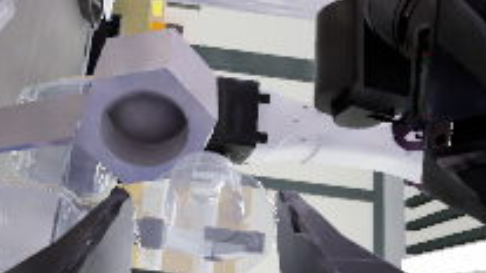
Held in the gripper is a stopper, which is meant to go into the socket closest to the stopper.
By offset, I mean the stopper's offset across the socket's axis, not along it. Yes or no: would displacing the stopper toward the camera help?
Yes
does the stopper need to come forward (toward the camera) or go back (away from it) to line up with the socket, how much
forward, 6.8 mm
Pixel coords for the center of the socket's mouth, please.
x=144, y=130
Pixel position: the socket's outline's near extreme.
x=146, y=90
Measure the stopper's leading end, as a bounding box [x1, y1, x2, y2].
[170, 151, 238, 205]
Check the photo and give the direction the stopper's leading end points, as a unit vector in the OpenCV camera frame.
[0.04, -0.55, 0.83]
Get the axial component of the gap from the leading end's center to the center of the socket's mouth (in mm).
13.3 mm
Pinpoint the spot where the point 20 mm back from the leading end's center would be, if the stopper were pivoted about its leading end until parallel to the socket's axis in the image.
x=204, y=224
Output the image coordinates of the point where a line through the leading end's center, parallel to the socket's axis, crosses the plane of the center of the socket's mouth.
x=204, y=153
